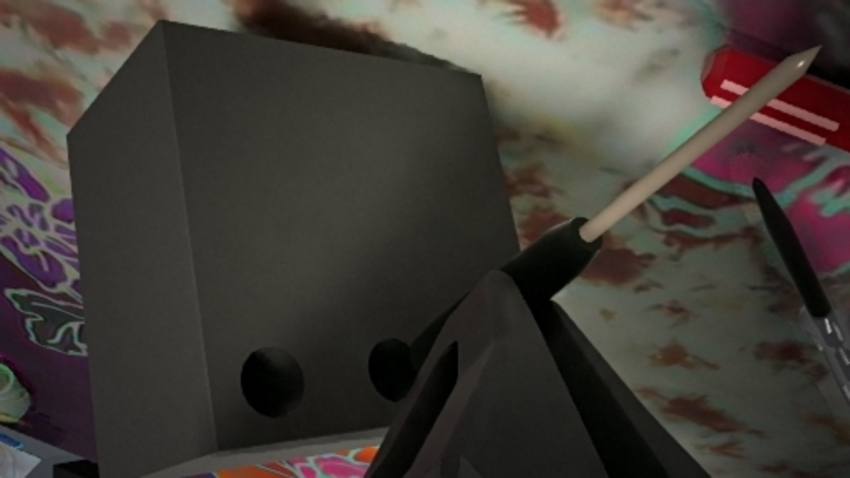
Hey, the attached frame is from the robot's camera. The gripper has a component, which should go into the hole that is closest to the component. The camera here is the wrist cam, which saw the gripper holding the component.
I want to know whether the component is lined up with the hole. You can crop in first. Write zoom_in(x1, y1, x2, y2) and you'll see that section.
zoom_in(330, 308, 500, 478)
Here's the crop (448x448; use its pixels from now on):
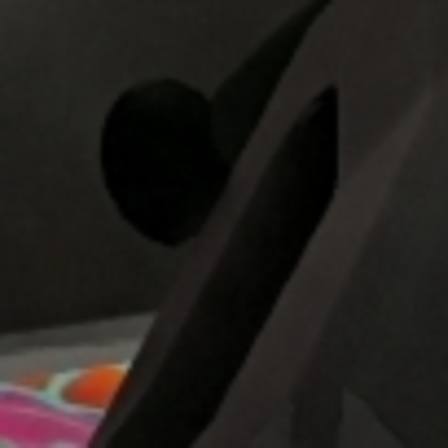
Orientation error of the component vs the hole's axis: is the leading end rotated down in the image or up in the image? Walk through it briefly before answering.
Leading end at (254, 142)
10 mm back along its center line: (326, 84)
If it were straight, that would be at (344, 110)
The difference has a component of 30.2 px up in the image
At about 14.83 px/mm, that's 30.2 / 14.83 = 2.0 mm
Its rear end leans asin(2.0 / 10) = 12° that way, so its leading end points down in the image
Final answer: down
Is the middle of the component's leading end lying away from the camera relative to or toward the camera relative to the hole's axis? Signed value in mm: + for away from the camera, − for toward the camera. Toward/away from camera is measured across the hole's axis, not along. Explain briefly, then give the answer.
Leading end at (254, 142), hole at (171, 162)
Gap along the axis ≈ 12.0 mm
Pushed straight in, it lands at (157, 177)
Its miss has a component of 18.5 px toward the camera
Scale that way ≈ 10.61 px/mm
Offset = 18.5 / 10.61 = 1.7 mm
Final answer: -1.7
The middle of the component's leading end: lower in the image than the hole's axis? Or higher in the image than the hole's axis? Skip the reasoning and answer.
lower
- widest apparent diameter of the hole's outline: 175 px
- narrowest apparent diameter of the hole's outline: 136 px
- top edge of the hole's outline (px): (142, 79)
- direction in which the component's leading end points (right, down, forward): [-0.48, 0.49, 0.73]
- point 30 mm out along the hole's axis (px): (435, 66)
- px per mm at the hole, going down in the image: 13.4
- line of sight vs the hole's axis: 38°
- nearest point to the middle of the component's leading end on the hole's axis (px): (269, 126)
